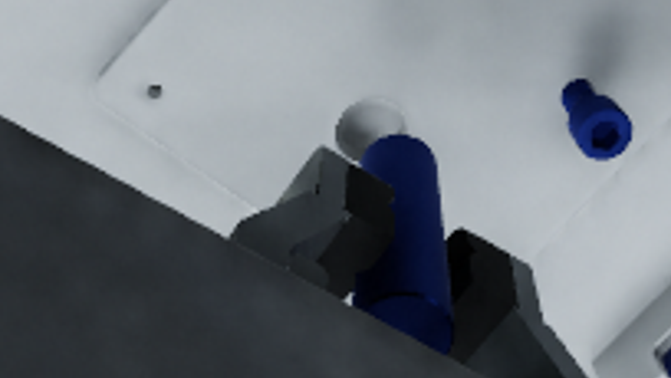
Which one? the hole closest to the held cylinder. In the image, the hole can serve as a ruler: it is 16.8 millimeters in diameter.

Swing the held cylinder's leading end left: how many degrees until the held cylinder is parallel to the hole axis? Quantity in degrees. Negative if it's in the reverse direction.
7
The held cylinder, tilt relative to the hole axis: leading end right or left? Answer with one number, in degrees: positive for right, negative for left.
7
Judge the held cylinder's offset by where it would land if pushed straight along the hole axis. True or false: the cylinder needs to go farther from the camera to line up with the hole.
True
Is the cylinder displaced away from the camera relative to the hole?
No
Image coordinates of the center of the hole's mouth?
x=371, y=132
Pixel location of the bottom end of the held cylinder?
x=398, y=167
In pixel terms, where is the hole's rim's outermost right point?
x=407, y=123
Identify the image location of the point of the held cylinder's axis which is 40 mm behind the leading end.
x=401, y=297
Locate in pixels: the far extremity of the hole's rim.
x=379, y=163
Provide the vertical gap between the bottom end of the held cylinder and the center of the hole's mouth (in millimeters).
25.5 mm
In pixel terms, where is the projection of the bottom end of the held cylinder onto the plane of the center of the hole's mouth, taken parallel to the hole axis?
x=384, y=112
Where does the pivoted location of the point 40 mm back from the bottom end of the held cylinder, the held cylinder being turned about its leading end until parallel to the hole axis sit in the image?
x=430, y=293
